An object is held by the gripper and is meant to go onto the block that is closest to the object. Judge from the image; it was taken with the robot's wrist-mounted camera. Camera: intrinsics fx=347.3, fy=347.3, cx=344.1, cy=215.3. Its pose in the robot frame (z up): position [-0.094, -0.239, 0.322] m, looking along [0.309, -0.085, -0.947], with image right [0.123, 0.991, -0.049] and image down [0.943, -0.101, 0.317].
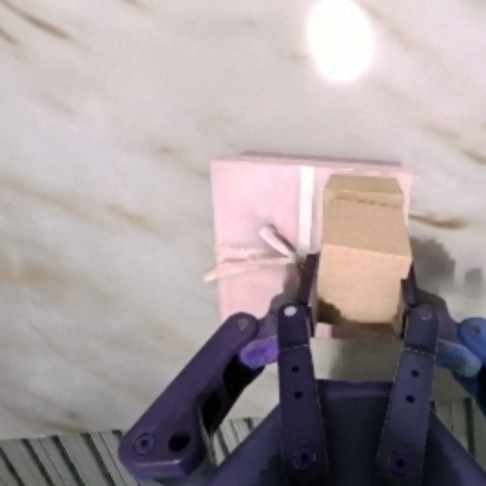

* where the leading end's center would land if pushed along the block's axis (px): (360, 234)
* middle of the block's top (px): (360, 233)
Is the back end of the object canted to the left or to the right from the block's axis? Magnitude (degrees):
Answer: left, 1°
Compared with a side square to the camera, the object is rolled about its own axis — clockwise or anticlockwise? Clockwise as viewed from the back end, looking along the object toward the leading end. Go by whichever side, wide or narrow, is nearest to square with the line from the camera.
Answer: clockwise
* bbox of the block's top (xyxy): [320, 189, 405, 274]
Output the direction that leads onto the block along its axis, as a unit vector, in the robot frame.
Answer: [0.00, 0.00, -1.00]
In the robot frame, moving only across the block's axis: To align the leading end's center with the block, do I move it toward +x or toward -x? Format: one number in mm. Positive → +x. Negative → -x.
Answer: -1
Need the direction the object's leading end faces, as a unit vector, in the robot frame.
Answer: [-0.17, 0.03, -0.98]
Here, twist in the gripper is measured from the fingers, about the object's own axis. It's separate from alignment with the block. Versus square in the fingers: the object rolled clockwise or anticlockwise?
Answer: clockwise
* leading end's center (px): (360, 238)
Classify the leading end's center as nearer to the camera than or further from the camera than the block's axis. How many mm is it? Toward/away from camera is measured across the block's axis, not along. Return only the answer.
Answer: further, 1 mm
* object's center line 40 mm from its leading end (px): (359, 281)
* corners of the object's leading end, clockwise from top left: (331, 197), (403, 208), (386, 275), (321, 265)
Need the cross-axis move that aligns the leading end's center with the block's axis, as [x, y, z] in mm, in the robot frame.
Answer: [-0.8, 0.3, 0.0]
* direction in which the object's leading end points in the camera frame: [0.06, -0.48, 0.88]
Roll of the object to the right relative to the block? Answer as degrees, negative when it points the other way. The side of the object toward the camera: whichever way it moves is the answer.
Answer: +6
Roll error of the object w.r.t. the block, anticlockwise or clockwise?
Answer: clockwise
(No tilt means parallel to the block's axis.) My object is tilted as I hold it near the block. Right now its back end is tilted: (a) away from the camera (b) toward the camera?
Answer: a
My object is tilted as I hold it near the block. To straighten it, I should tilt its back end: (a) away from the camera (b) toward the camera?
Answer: b
